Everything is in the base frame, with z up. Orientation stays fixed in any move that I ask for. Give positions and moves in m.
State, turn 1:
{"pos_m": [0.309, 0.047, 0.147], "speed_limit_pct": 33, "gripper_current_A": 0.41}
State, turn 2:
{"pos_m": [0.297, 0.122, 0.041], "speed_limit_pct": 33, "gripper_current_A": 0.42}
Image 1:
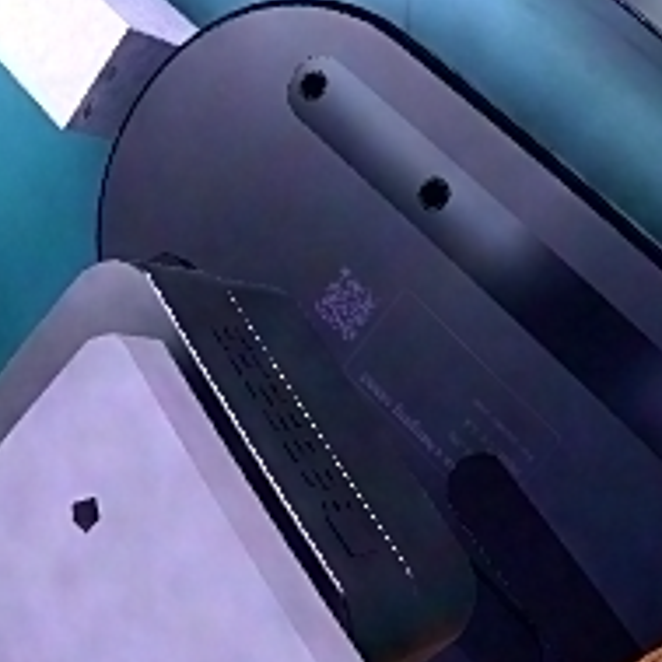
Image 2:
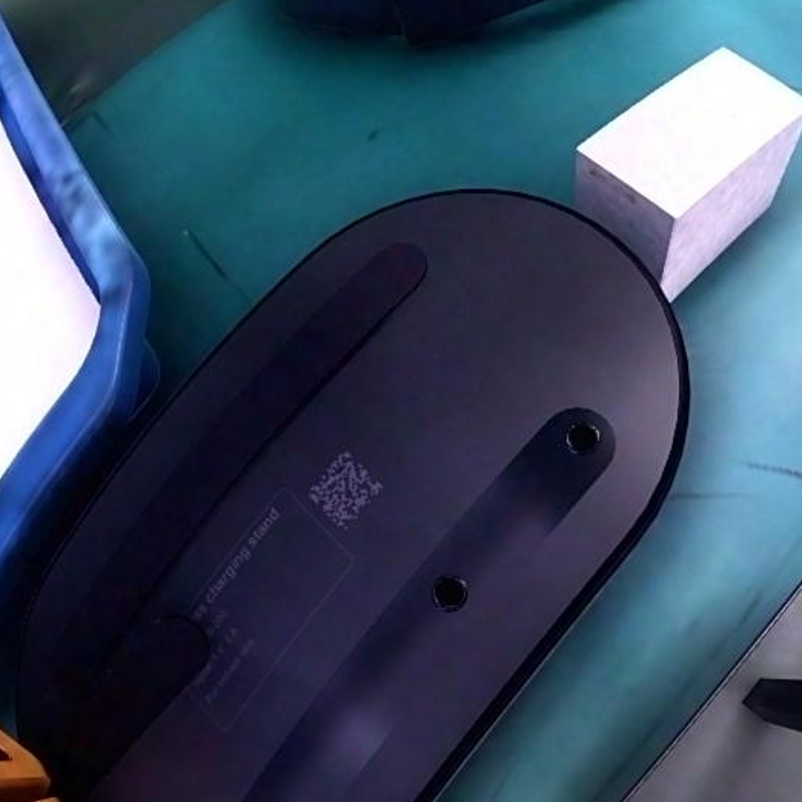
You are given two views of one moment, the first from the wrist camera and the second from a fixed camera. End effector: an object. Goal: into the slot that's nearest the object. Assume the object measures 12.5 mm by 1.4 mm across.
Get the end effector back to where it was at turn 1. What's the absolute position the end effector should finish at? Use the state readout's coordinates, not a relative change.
[0.309, 0.047, 0.147]

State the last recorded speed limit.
33%

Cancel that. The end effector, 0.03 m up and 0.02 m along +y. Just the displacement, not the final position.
[0.000, 0.020, 0.030]
